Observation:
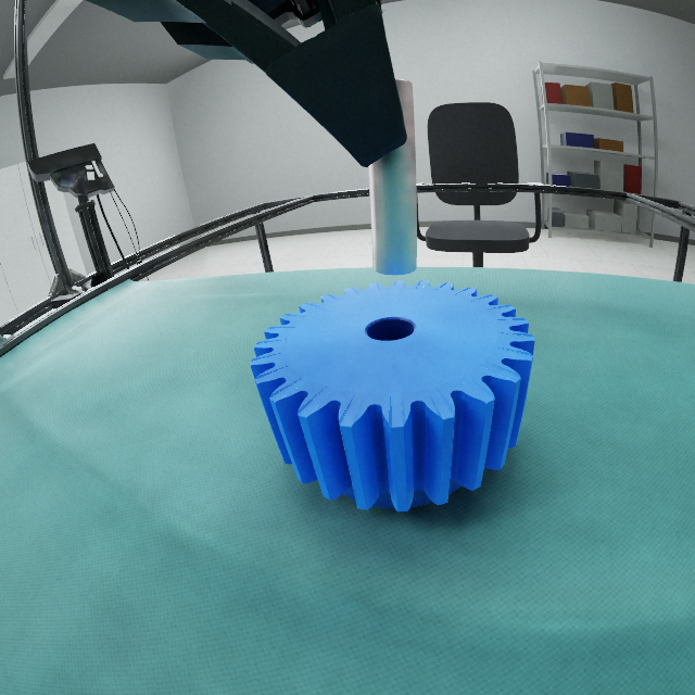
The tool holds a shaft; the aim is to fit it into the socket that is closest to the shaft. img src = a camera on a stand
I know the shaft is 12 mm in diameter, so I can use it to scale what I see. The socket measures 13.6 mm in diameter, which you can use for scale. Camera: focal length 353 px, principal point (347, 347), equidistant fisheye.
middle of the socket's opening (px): (390, 328)
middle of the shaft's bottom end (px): (394, 268)
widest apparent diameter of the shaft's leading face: 44 px
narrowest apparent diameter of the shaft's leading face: 14 px
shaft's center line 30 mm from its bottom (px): (391, 158)
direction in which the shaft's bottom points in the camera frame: [0.06, 0.86, 0.51]
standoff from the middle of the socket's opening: 16 mm
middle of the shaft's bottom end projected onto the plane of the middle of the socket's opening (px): (399, 322)
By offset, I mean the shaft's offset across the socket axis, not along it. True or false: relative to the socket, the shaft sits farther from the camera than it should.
True
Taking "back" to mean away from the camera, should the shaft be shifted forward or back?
forward
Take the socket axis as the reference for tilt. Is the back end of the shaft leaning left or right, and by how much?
Right, 5°
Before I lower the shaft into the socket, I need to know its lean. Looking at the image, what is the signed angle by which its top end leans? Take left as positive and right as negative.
-5°
